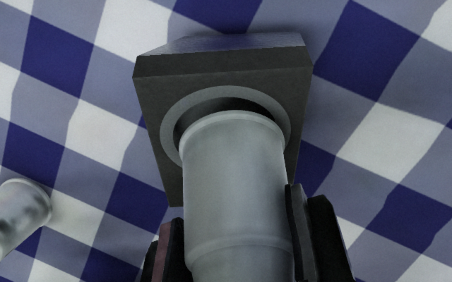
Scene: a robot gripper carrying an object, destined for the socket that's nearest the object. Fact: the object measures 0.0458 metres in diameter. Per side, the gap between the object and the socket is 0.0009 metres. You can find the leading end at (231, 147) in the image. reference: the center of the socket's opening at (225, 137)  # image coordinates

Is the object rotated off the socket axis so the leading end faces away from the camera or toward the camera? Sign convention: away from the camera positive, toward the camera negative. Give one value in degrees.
-3

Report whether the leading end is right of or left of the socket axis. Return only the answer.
Right

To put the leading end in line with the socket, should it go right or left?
Left

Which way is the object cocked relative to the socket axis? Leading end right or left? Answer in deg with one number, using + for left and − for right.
0

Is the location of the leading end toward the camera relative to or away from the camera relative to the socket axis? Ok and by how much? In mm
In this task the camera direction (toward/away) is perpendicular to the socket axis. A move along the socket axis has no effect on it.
0.9 mm toward

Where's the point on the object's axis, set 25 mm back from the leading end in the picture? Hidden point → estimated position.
(236, 196)

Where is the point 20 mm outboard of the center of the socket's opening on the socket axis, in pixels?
(228, 172)

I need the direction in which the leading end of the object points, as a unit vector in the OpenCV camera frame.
[-0.06, -0.76, 0.65]

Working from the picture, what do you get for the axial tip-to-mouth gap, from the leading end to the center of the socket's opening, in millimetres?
6.7

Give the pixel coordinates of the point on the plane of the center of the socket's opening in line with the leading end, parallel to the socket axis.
(230, 136)
